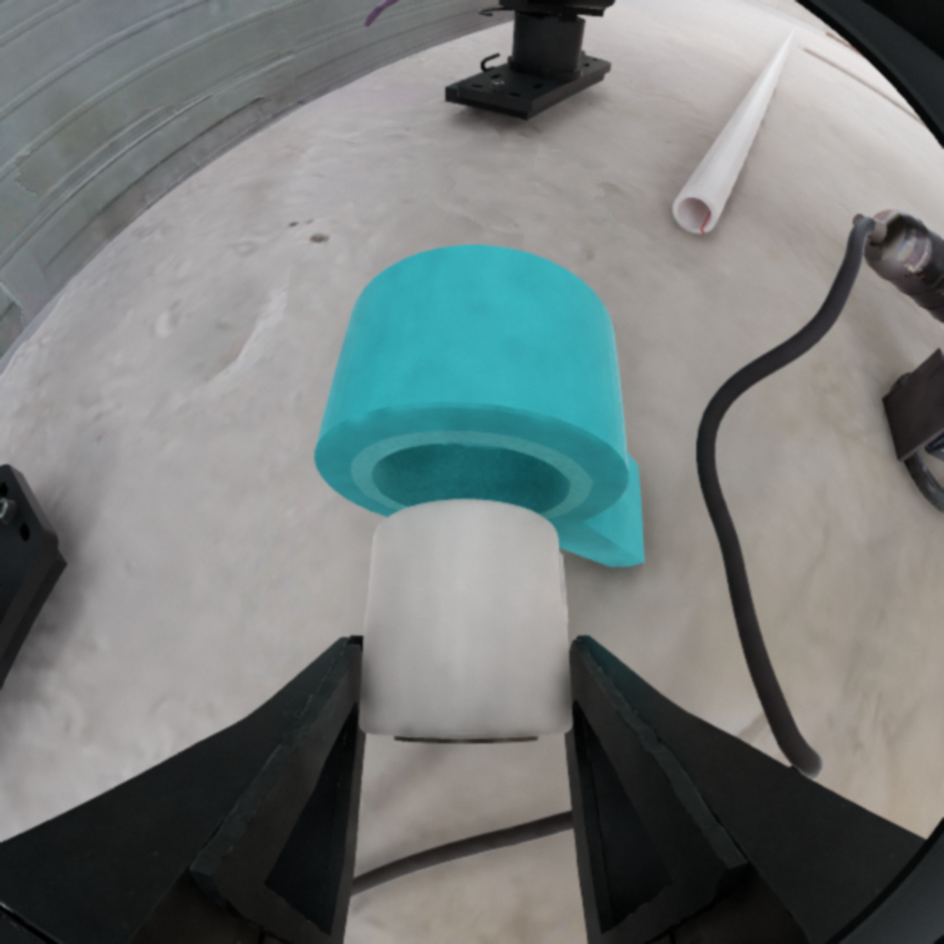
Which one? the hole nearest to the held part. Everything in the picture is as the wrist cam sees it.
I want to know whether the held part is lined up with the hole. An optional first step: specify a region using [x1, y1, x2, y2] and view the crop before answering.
[190, 310, 670, 790]
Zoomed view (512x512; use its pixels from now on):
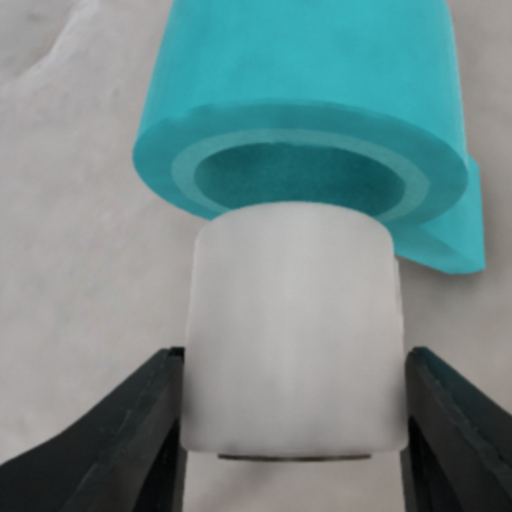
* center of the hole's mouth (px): (298, 191)
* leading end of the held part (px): (294, 245)
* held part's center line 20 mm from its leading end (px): (294, 337)
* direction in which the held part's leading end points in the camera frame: [0.00, -0.85, 0.53]
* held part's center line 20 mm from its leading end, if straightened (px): (286, 339)
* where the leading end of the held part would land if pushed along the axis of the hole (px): (298, 195)
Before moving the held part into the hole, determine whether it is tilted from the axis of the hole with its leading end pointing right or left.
left
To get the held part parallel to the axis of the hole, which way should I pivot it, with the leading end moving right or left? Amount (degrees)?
4° right
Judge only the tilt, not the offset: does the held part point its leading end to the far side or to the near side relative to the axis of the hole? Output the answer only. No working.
far side
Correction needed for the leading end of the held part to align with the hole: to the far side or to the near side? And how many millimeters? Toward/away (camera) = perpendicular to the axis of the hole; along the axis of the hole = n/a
2.5 mm to the near side
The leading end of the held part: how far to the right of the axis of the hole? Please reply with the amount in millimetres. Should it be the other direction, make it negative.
0.0
